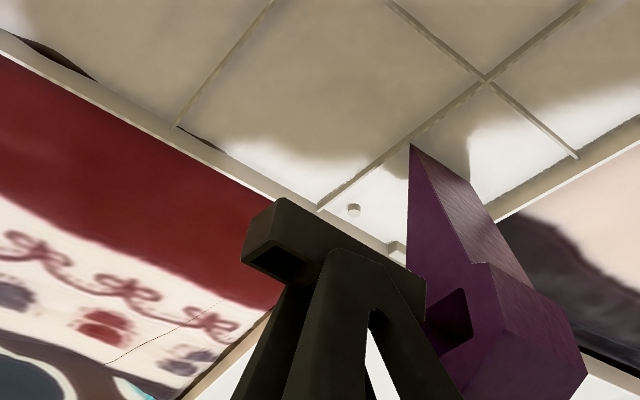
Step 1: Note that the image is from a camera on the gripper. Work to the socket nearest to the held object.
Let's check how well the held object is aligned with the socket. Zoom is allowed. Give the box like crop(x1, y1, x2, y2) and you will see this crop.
crop(240, 90, 550, 400)
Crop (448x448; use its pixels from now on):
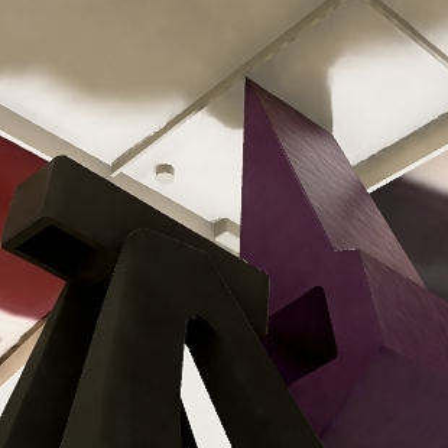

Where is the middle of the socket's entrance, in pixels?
(292, 340)

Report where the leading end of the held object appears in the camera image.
(242, 315)

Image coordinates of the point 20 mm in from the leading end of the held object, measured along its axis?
(152, 265)

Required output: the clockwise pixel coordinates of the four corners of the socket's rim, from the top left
(252, 327), (322, 282), (338, 356), (262, 400)

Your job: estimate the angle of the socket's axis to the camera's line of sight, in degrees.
49

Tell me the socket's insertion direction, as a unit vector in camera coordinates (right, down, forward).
[0.79, 0.45, 0.41]

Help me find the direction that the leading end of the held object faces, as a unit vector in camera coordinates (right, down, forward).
[0.78, 0.48, 0.40]

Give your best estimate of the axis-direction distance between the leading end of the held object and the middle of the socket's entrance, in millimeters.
15.1

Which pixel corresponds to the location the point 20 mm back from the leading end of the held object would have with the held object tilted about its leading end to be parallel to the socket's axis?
(151, 269)

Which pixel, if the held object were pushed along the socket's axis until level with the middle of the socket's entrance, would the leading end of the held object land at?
(304, 347)

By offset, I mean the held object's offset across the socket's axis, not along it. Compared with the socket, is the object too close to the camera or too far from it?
Too close

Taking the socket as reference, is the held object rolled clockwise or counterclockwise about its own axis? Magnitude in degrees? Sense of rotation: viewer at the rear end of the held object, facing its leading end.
12° clockwise

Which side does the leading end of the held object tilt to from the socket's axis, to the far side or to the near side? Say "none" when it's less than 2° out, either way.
none

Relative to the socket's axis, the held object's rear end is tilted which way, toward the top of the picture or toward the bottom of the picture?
Up

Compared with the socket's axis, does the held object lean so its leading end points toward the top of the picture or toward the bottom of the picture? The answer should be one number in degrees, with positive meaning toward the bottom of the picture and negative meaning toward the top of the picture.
2

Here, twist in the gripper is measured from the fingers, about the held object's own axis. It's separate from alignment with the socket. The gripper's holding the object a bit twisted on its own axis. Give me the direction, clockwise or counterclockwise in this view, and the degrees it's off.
Clockwise, 8°

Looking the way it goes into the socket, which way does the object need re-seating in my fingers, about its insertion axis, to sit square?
Counterclockwise

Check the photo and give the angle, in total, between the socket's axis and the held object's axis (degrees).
2
